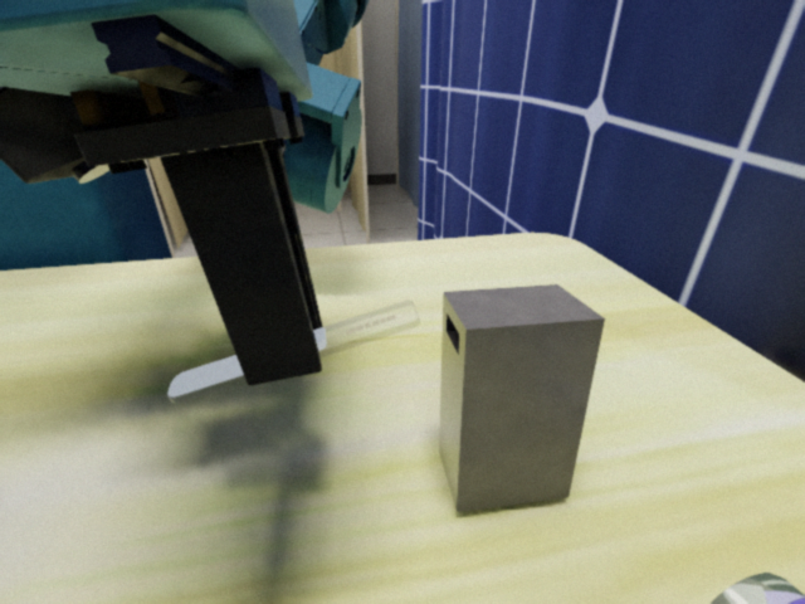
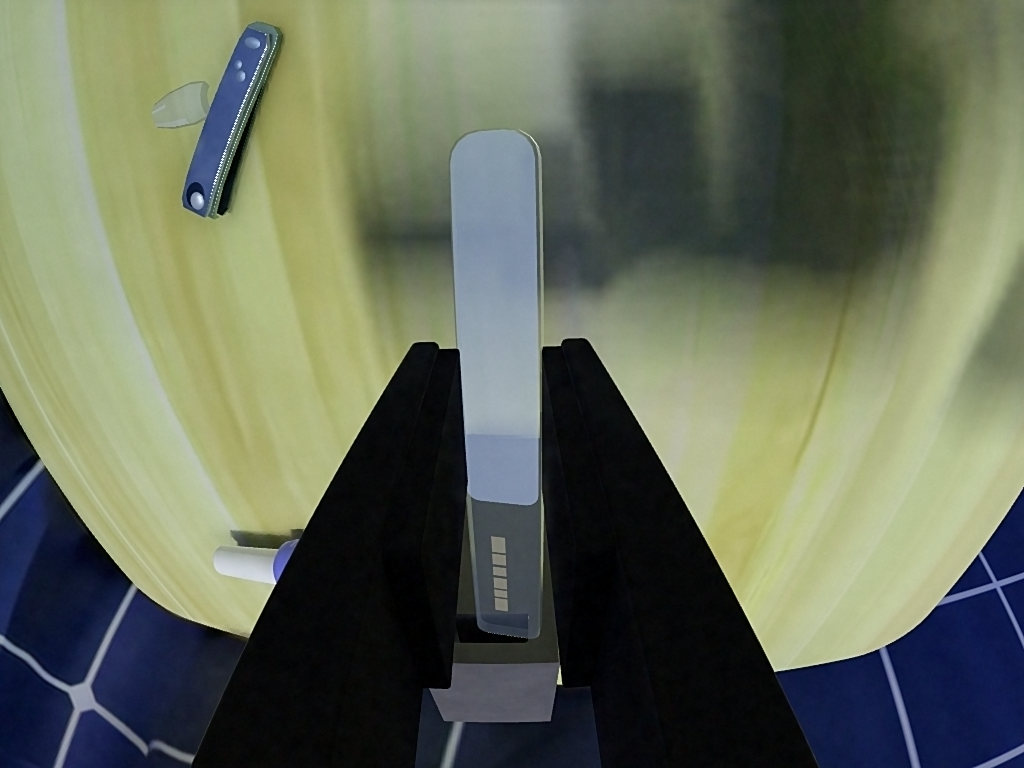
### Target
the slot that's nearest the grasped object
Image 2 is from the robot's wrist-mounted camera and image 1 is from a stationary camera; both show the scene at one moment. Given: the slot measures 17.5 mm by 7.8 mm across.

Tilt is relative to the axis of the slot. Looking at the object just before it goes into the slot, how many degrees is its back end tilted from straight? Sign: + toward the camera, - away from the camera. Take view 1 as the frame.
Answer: -7°
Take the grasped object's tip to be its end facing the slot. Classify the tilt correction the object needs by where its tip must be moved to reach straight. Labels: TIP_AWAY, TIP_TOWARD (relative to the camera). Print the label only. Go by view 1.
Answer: TIP_AWAY
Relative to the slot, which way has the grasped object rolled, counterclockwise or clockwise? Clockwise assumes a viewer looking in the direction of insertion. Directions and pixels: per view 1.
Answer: clockwise
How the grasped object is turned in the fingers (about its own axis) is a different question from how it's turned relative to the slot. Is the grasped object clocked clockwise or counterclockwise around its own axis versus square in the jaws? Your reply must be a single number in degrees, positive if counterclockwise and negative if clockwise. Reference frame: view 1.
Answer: -14
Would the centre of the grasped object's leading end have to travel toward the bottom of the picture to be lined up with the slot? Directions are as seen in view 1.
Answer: yes
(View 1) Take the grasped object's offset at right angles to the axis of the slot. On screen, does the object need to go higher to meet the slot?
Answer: No
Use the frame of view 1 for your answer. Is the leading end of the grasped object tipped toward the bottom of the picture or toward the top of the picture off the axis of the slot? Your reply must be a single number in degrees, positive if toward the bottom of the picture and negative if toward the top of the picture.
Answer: -14
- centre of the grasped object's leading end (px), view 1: (416, 311)
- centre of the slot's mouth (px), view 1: (452, 333)
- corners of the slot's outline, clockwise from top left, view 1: (446, 312), (459, 334), (458, 355), (446, 331)
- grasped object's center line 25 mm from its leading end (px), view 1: (347, 333)
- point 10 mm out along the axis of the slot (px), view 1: (424, 335)
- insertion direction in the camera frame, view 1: [0.99, -0.07, 0.12]
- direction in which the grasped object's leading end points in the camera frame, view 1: [0.95, -0.31, 0.02]
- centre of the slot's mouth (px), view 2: (490, 628)
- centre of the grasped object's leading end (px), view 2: (509, 631)
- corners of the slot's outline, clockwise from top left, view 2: (453, 613), (528, 613), (529, 642), (451, 642)
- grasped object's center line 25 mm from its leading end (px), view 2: (505, 534)
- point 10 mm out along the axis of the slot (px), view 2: (487, 606)
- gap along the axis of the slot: 12.0 mm
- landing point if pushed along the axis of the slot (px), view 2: (510, 655)
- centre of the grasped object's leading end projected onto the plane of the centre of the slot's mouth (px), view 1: (449, 308)
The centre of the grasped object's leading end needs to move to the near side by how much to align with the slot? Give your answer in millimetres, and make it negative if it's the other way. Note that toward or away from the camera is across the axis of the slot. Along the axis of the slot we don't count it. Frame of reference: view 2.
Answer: -7.5
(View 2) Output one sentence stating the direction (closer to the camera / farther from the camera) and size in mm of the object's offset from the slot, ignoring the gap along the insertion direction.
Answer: The object is 7.5 mm closer to the camera.
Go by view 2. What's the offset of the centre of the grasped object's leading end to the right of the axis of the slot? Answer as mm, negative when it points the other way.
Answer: +4.0
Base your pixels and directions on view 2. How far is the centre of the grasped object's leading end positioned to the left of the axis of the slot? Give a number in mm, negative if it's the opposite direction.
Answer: -4.0
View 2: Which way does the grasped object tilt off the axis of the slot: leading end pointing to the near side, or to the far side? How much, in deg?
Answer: 15° to the near side
